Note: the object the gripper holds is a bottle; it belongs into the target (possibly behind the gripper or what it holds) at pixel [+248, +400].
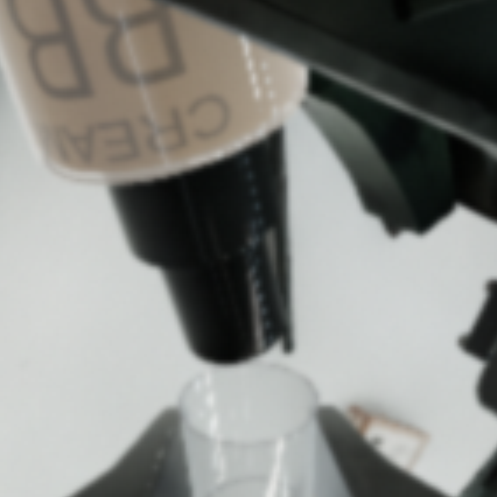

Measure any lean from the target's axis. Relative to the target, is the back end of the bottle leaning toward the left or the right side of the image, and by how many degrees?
Toward the left side, 11 degrees
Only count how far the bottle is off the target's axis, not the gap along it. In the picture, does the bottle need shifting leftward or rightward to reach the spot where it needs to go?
It needs shifting rightward.
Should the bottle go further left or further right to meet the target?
right
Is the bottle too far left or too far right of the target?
left
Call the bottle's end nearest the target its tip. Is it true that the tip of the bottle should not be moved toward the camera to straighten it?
No
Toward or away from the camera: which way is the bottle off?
Away from the camera
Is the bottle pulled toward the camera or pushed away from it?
pushed
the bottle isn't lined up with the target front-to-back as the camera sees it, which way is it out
back, away from the camera
